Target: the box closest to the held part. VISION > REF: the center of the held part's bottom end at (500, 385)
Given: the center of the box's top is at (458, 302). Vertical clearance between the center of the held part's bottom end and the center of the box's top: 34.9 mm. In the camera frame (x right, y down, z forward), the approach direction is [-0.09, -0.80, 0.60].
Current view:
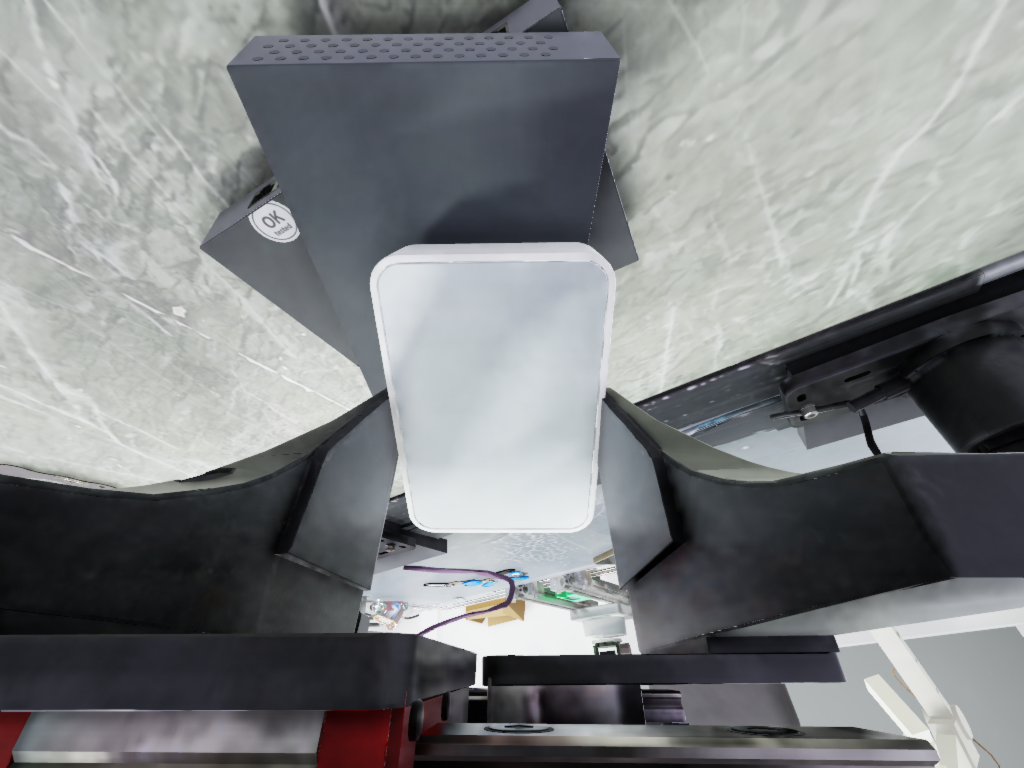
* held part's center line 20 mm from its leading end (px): (497, 412)
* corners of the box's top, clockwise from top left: (222, 63), (623, 57), (560, 405), (380, 417)
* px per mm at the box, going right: 2.5
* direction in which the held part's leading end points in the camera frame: [0.02, -0.45, 0.89]
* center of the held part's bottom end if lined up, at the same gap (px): (458, 369)
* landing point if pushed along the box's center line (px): (494, 319)

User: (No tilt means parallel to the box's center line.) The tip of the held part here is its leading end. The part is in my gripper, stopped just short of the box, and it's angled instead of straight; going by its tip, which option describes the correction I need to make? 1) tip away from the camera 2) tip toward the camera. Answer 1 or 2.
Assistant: 2

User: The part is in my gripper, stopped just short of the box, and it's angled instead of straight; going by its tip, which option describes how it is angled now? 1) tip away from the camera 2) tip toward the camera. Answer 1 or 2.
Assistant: 1

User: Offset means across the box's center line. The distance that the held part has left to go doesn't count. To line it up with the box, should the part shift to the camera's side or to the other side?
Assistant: the camera's side

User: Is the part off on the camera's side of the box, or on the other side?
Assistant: the other side

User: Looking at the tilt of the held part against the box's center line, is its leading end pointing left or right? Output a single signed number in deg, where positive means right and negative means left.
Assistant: 6

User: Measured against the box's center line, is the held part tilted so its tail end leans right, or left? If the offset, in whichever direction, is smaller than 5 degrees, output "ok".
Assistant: left
